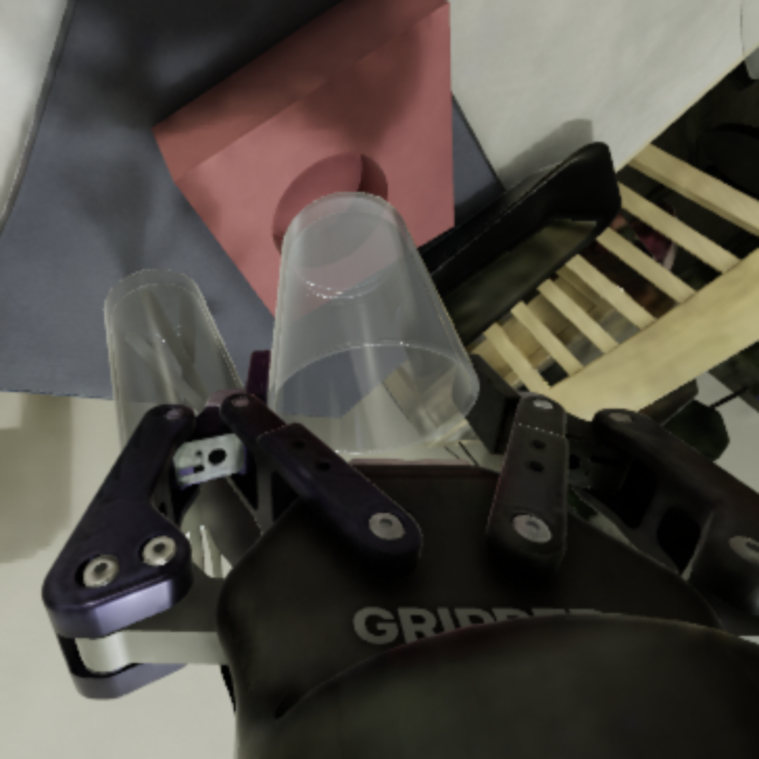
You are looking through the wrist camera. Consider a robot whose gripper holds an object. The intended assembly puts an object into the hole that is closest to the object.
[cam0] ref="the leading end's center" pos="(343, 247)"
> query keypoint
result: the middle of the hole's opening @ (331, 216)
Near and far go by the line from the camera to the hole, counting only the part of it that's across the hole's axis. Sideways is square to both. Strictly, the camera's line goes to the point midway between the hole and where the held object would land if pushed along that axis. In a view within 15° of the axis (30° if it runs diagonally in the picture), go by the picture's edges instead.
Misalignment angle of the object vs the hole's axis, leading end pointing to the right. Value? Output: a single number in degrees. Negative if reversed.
16.1
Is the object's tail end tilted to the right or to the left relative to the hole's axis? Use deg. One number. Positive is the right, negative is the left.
-16.1
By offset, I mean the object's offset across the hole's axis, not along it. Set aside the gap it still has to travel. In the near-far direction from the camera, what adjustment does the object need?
Move it nearer the camera.
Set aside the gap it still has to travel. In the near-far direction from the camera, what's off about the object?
It's too far from the camera.
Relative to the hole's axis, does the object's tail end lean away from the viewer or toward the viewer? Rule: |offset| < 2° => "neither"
Toward
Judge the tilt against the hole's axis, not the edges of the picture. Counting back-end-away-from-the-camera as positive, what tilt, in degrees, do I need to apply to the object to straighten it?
14.8 degrees
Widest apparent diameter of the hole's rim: 133 px
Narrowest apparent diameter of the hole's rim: 94 px
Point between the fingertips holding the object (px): (358, 363)
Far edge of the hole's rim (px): (356, 249)
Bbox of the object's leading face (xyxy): [283, 190, 405, 292]
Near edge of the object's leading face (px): (313, 200)
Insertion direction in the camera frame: [-0.38, -0.73, 0.57]
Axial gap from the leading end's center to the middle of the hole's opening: 19.2 mm
